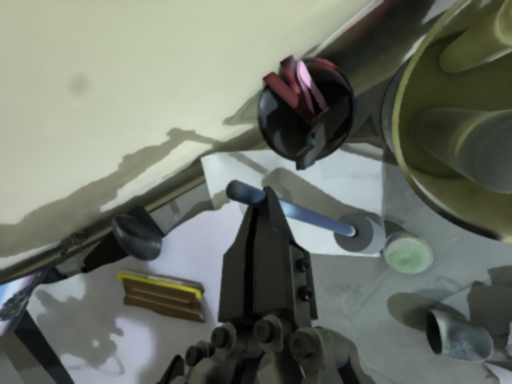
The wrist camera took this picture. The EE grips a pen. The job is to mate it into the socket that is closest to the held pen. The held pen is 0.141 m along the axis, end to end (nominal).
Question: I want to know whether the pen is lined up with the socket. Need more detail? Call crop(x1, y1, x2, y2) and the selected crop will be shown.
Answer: crop(300, 190, 400, 290)
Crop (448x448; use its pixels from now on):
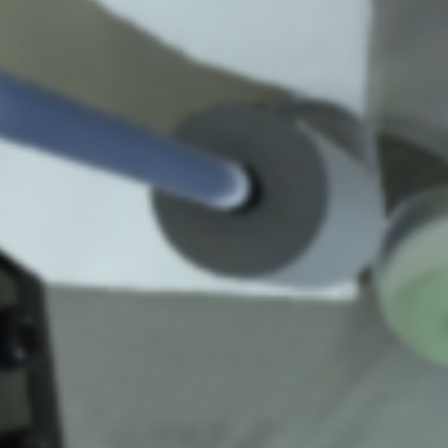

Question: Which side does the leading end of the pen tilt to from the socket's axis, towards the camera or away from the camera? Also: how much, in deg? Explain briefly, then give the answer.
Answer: If it were straight, the pen would be seen about 17° from end-on
It's seen about 20° from end-on
Its rear end leans 20 - 17 = 3° away from the camera, so its leading end points towards the camera
Answer: towards, 3 degrees
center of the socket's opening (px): (235, 188)
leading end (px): (226, 184)
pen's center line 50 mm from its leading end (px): (109, 143)
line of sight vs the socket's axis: 16 degrees
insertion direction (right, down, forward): [0.57, 0.23, 0.79]
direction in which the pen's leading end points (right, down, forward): [0.62, 0.24, 0.75]

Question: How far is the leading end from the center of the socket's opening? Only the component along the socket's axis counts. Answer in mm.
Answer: Hard to tell at this size: probably 0 to 22 mm. A closer look would help.
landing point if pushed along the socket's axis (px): (235, 188)
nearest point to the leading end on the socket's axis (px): (226, 185)
